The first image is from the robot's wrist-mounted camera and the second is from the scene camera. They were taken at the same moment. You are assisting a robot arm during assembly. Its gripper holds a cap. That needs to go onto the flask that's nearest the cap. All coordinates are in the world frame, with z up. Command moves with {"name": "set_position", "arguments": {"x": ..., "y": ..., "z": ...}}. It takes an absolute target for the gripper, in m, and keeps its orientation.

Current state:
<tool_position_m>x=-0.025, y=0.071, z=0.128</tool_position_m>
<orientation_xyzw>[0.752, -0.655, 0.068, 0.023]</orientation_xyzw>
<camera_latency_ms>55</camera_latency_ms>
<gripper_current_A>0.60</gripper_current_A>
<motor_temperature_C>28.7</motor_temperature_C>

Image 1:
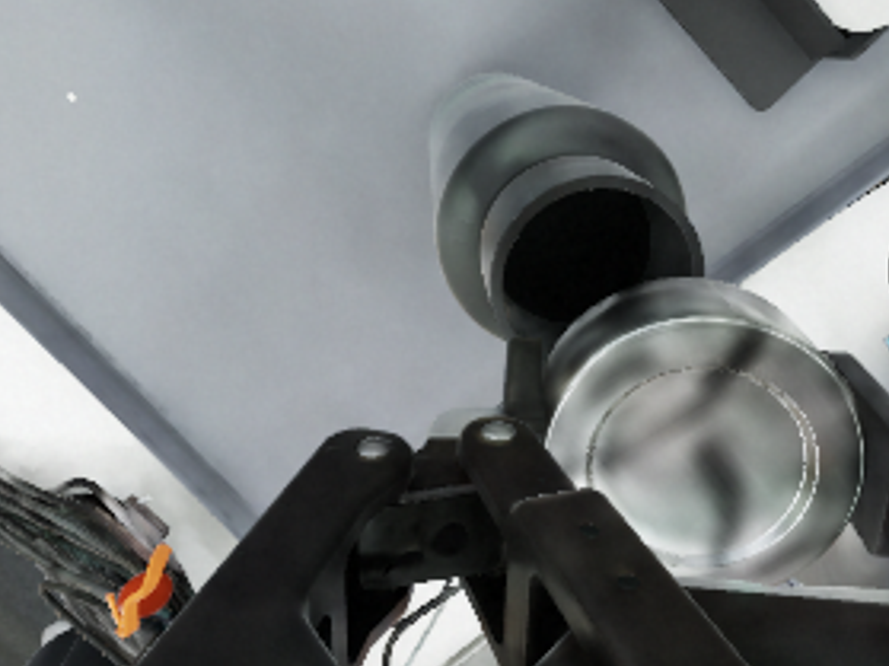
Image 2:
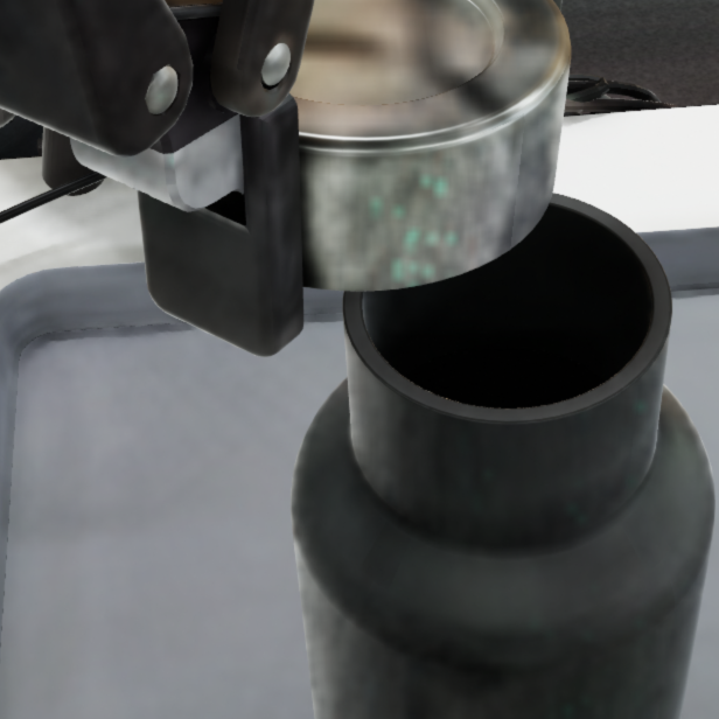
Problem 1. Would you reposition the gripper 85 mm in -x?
{"name": "set_position", "arguments": {"x": -0.110, "y": 0.071, "z": 0.128}}

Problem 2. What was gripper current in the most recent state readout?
0.60 A
